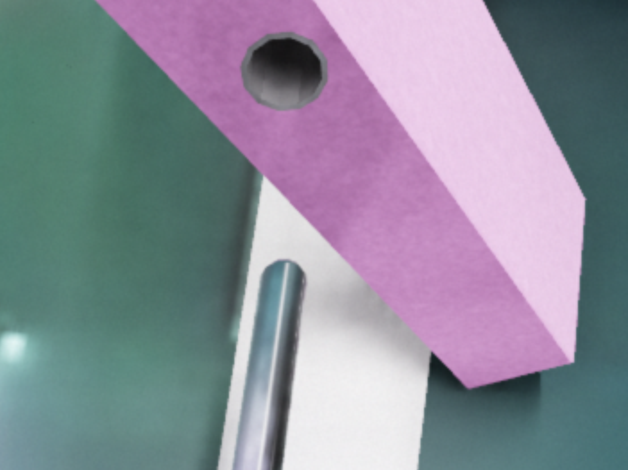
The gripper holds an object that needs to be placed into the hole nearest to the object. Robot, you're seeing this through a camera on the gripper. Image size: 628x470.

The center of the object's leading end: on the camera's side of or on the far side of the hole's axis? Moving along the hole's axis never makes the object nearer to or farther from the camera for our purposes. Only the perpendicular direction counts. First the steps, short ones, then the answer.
Leading end at [285, 270], hole at [284, 73]
Gap along the axis ≈ 23.4 mm
Pushed straight in, it lands at [307, 101]
Its miss has a component of 25.5 px away from the camera
Scale that way ≈ 7.18 px/mm
Offset = 25.5 / 7.18 = 3.6 mm
=> far side
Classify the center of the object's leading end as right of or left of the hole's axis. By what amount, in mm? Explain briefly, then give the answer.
Leading end at [285, 270], hole at [284, 73]
Gap along the axis ≈ 23.4 mm
Pushed straight in, it lands at [307, 101]
Its miss has a component of 26.7 px right
Scale that way ≈ 8.12 px/mm
Offset = 26.7 / 8.12 = 3.3 mm
=> right, 3.3 mm
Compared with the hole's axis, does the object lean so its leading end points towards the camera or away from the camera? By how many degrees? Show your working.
If it were straight, the object would be seen about 55° from end-on
It's seen about 50° from end-on
Its rear end leans 55 - 50 = 5° towards the camera, so its leading end points away from the camera
=> away, 5 degrees
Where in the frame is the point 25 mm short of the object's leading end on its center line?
[259, 457]
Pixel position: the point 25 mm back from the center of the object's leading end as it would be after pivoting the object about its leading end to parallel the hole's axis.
[259, 465]
